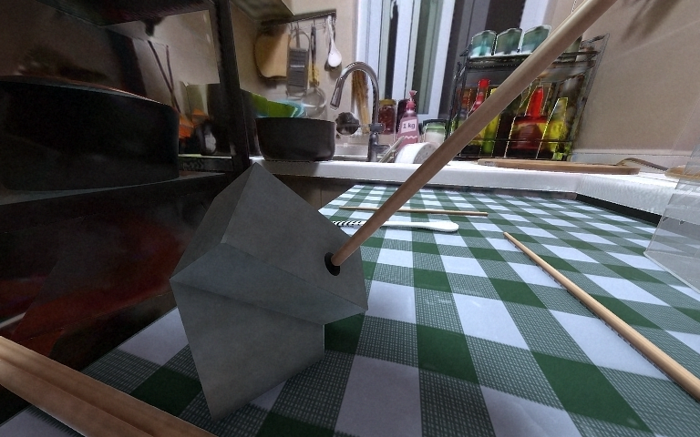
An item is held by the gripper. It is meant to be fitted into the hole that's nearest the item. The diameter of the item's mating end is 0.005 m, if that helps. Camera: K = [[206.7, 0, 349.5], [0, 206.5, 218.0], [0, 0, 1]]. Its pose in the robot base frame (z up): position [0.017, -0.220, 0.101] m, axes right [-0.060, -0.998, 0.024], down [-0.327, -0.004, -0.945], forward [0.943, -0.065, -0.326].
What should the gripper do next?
Tilt the item's back end 18 degrees down in the image and 7 degrees toward the camera, pivoting on its leading end. Then push it straight in.
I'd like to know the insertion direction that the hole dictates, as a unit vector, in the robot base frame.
[0.27, 0.78, -0.57]
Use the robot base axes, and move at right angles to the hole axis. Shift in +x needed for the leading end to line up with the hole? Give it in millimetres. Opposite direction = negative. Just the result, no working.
0.1
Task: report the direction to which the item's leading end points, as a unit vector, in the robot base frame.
[0.01, 0.66, -0.75]
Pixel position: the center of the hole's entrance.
[332, 263]
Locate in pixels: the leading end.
[333, 262]
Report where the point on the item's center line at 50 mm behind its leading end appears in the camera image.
[432, 165]
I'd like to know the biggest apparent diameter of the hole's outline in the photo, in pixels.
25 px
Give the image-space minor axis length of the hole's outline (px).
13 px
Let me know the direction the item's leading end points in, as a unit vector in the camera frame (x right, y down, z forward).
[-0.68, 0.70, 0.22]
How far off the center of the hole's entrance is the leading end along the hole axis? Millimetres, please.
0.8 mm
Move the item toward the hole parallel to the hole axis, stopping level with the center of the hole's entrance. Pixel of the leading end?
[332, 263]
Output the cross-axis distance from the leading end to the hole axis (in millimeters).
0.2 mm
